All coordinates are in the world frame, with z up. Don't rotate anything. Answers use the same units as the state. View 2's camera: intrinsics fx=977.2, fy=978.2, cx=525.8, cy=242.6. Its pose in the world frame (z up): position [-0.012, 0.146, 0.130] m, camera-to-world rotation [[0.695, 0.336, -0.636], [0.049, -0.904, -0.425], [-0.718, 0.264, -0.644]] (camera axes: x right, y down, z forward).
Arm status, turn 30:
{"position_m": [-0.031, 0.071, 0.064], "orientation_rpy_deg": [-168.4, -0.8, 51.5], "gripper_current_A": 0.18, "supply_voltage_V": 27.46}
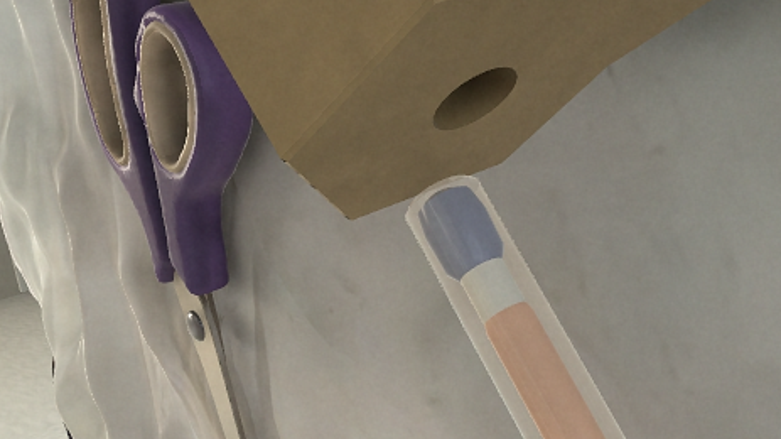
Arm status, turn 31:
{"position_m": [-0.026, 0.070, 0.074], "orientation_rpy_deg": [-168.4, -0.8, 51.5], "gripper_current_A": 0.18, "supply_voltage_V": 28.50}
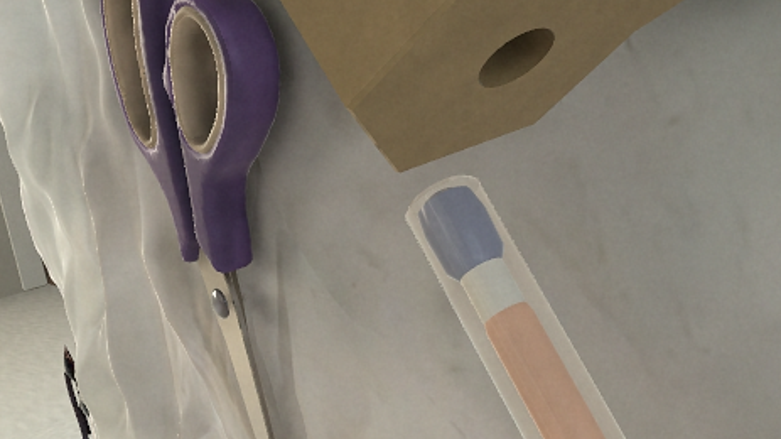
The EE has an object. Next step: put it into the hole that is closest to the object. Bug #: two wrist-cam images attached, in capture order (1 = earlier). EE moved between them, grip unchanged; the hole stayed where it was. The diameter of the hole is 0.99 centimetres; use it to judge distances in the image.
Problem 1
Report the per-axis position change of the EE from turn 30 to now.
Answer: [0.005, -0.001, 0.010]
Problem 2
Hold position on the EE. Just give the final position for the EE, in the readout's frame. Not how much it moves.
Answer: [-0.026, 0.070, 0.074]
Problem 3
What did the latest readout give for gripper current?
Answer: 0.18 A
